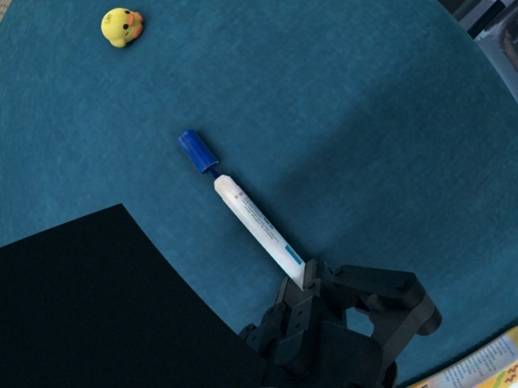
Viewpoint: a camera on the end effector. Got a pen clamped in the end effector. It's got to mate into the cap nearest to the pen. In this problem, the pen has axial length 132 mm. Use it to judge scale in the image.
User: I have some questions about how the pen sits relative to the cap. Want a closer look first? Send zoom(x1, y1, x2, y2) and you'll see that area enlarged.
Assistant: zoom(170, 140, 270, 240)
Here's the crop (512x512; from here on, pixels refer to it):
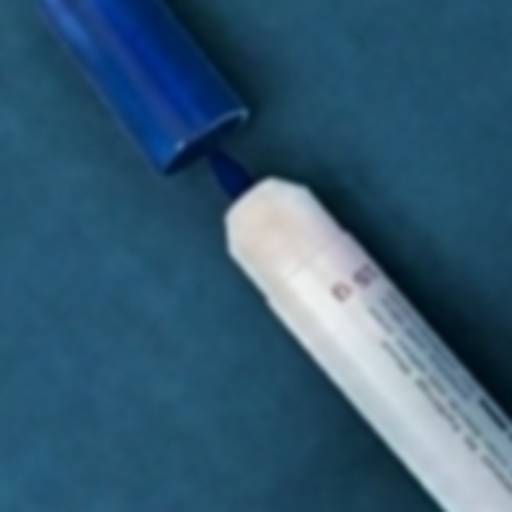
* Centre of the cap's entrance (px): (203, 145)
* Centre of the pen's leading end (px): (211, 152)
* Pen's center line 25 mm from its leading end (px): (331, 294)
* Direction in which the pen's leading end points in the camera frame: [-0.65, -0.76, 0.02]
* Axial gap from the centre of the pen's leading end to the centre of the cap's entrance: 1.8 mm
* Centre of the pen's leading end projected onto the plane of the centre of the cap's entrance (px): (203, 141)
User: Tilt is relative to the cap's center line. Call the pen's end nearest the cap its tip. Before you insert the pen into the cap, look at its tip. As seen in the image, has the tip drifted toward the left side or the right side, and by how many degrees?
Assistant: The left side, 3 degrees
